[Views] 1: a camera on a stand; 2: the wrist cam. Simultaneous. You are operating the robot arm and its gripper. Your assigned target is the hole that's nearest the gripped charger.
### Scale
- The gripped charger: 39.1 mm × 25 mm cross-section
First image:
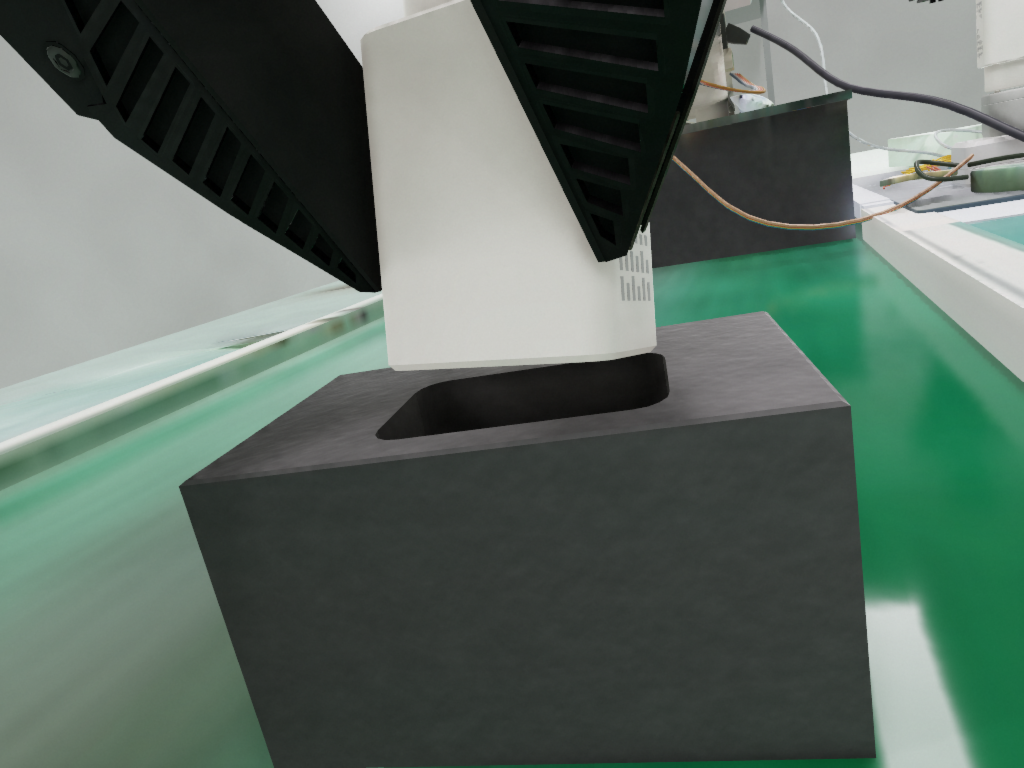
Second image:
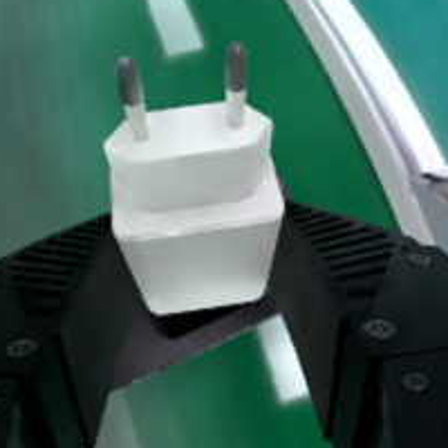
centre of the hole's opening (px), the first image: x=527, y=392
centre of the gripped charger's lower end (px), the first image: x=522, y=362
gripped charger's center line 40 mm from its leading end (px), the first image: x=504, y=107
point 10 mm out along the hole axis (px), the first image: x=515, y=333
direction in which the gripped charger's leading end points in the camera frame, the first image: [0.07, 0.99, 0.07]
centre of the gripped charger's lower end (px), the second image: x=202, y=274
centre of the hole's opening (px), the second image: x=202, y=277
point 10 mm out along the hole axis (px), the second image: x=201, y=271
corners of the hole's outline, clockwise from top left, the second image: x=127, y=265, x=240, y=213, x=279, y=288, x=162, y=345
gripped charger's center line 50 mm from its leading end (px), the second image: x=194, y=188
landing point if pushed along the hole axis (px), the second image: x=203, y=277
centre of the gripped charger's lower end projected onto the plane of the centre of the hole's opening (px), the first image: x=528, y=392

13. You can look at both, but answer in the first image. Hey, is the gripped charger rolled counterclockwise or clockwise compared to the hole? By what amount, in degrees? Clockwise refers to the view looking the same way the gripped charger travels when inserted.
clockwise, 16.7°

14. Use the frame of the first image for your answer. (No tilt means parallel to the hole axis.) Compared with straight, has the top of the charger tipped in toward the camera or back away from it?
It has tipped 10.5 degrees back away from the camera.

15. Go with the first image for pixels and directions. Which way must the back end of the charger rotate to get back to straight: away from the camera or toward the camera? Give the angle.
Toward the camera, 10.5°

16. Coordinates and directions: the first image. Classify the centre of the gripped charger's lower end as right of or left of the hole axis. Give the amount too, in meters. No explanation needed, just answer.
right, 0.0003 m

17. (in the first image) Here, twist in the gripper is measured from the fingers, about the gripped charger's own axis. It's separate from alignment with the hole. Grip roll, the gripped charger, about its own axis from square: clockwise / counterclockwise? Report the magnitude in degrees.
counterclockwise, 5.7°

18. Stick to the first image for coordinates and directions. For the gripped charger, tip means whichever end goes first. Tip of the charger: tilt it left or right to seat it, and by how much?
Right by 6.8°

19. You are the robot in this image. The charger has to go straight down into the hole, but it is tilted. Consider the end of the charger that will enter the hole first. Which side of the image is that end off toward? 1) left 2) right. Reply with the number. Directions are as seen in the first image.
1

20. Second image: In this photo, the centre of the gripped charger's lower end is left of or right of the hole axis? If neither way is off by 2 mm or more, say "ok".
ok
